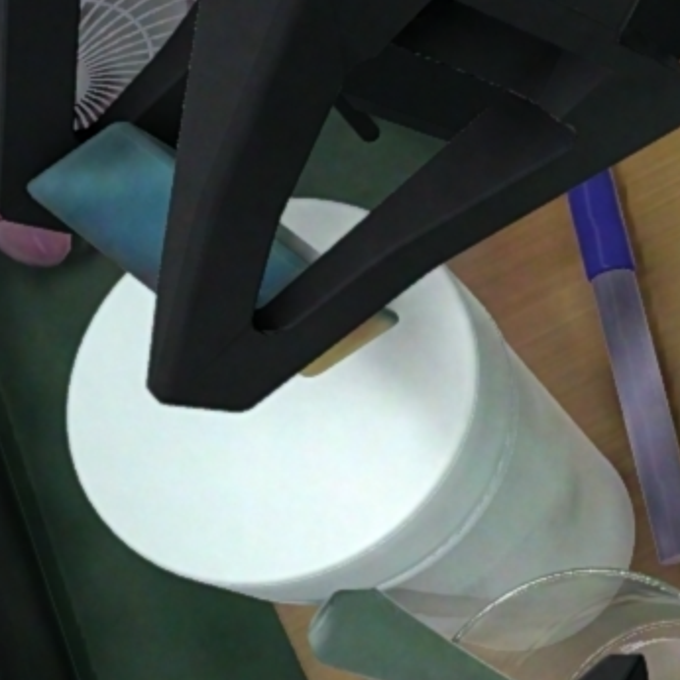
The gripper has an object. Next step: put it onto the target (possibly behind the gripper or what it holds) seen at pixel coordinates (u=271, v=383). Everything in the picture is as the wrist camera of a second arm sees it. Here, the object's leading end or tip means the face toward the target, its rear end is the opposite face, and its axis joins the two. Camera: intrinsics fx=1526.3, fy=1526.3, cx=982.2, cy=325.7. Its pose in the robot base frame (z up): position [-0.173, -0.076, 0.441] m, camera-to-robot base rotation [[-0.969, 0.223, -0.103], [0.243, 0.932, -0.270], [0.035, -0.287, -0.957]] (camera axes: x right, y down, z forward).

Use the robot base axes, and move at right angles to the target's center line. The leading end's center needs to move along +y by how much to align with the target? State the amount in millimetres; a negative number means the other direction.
+5
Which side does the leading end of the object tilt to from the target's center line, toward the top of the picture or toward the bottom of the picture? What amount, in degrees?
Up, 1°
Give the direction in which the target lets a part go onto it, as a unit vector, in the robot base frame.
[0.00, 0.00, -1.00]
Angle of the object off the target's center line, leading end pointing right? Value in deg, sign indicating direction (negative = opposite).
+9
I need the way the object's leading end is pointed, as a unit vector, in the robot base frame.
[-0.16, 0.03, -0.99]
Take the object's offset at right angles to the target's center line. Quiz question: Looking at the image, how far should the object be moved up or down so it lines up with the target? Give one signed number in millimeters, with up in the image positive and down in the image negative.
-8 mm
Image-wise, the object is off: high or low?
High
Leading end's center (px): [269, 282]
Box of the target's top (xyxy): [66, 196, 473, 584]
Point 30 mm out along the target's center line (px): [193, 334]
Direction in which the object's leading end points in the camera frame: [0.13, 0.27, 0.95]
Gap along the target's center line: 33 mm
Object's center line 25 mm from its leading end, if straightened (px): [196, 226]
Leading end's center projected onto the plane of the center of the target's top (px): [346, 341]
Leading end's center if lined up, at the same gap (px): [183, 329]
